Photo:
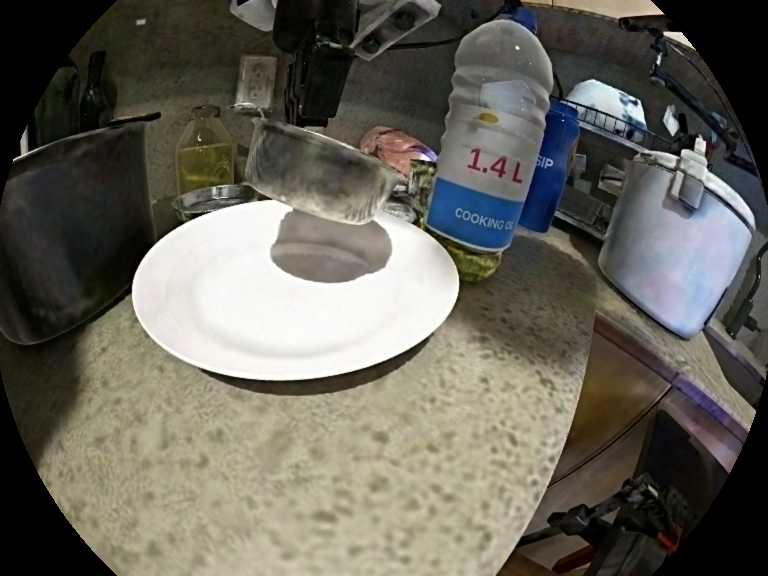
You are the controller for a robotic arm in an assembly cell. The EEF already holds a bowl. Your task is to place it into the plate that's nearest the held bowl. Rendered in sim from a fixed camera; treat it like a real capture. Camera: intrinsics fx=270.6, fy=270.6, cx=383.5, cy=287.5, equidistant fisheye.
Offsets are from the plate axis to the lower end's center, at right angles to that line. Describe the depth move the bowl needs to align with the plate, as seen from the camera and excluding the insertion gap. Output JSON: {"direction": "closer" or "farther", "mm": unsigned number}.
{"direction": "closer", "mm": 7.1}
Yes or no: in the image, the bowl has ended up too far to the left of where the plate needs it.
No
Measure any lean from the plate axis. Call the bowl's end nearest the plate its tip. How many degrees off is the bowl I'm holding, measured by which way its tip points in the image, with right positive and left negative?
-18°
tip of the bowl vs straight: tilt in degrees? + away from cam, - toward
-7°
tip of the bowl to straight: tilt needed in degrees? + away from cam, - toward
+7°
